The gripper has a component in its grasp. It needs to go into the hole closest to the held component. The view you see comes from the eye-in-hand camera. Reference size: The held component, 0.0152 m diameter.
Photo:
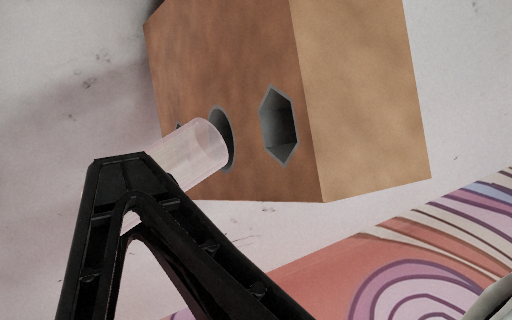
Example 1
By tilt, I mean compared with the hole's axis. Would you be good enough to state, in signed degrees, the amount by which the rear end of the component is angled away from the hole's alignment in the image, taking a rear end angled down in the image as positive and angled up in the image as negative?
+21°

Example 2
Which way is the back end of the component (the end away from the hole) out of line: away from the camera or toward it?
Toward it

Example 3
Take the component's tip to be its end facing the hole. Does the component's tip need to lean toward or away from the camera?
It needs to lean toward the camera.
